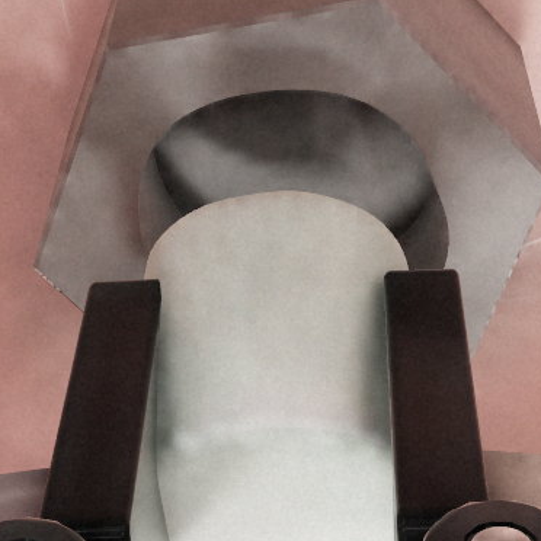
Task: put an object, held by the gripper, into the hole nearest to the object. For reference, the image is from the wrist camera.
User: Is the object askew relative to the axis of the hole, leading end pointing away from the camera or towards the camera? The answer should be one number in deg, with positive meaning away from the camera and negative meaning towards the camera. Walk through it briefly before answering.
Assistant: Leading end at (280, 267)
20 mm back along its center line: (281, 436)
If it were straight, that would be at (277, 388)
The difference has a component of 55.4 px away from the camera
At about 8.56 px/mm, that's 55.4 / 8.56 = 6.5 mm
Its tail end leans asin(6.5 / 20) = 19° that way, so its leading end points towards the camera
Answer: -19

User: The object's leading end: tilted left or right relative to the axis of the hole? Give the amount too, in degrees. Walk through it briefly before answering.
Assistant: Leading end at (280, 267)
20 mm back along its center line: (281, 436)
If it were straight, that would be at (277, 388)
The difference has a component of 5.1 px right
At about 10.52 px/mm, that's 5.1 / 10.52 = 0.5 mm
Its tail end leans asin(0.5 / 20) = 1° that way, so its leading end points left
Answer: left, 1°

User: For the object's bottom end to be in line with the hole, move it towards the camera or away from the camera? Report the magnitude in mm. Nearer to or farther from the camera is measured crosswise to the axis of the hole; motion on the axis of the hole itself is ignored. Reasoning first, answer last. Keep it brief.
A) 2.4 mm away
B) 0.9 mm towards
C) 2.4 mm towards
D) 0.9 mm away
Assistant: Leading end at (280, 267), hole at (290, 227)
Gap along the axis ≈ 11.6 mm
Pushed straight in, it lands at (282, 208)
Its miss has a component of 18.8 px towards the camera
Scale that way ≈ 7.7 px/mm
Offset = 18.8 / 7.7 = 2.4 mm
Answer: A

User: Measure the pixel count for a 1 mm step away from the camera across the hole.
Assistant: 7.7

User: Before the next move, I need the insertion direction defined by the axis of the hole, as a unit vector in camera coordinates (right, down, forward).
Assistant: [0.00, -0.38, 0.92]
